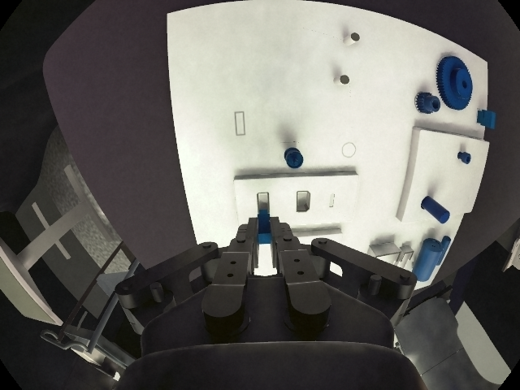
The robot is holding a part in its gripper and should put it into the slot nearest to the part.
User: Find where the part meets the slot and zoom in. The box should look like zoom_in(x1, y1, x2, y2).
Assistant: zoom_in(220, 160, 320, 260)
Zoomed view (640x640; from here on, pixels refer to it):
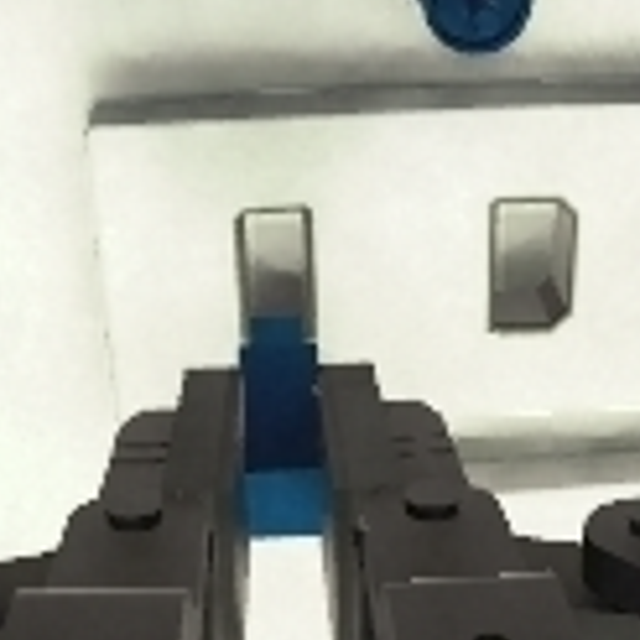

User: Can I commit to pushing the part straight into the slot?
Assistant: Yes. It's lined up and straight, so slide it straight in.
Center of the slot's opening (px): (277, 278)
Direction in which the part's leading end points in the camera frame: [-0.01, -0.45, 0.89]
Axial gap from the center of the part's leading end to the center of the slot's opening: 26.6 mm
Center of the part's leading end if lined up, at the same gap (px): (282, 375)
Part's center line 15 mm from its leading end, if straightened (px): (285, 443)
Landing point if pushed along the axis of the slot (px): (277, 277)
